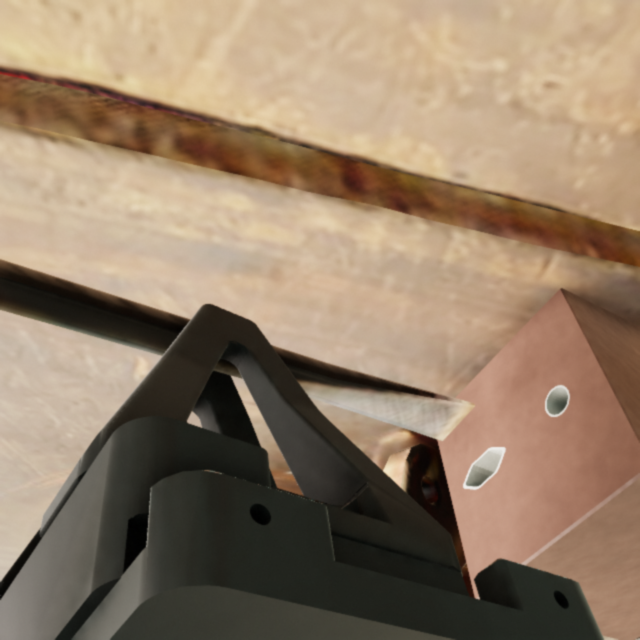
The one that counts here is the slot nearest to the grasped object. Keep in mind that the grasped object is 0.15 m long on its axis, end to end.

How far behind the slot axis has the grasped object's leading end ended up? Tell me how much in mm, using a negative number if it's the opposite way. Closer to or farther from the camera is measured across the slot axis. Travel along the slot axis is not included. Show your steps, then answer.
Leading end at (458, 422), slot at (483, 468)
Gap along the axis ≈ 18.3 mm
Pushed straight in, it lands at (505, 440)
Its miss has a component of 11.4 px toward the viewer
Scale that way ≈ 2.03 px/mm
Offset = 11.4 / 2.03 = 5.6 mm
So: -5.6

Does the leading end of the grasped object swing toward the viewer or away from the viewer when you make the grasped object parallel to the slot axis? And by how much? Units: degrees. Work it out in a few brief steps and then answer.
Leading end at (458, 422)
50 mm back along its center line: (319, 380)
If it were straight, that would be at (312, 368)
The difference has a component of 9.1 px toward the viewer
At about 1.41 px/mm, that's 9.1 / 1.41 = 6.5 mm
Its rear end leans asin(6.5 / 50) = 7° that way, so its leading end points away from the viewer
So: 7° toward

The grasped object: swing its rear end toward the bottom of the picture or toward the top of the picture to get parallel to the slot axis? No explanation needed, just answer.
up

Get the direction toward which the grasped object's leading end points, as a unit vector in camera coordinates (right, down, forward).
[0.83, 0.29, 0.48]

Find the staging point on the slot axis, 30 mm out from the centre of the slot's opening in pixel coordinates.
(405, 440)

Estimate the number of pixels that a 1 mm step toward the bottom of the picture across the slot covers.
3.2

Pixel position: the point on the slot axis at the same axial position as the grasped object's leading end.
(436, 452)
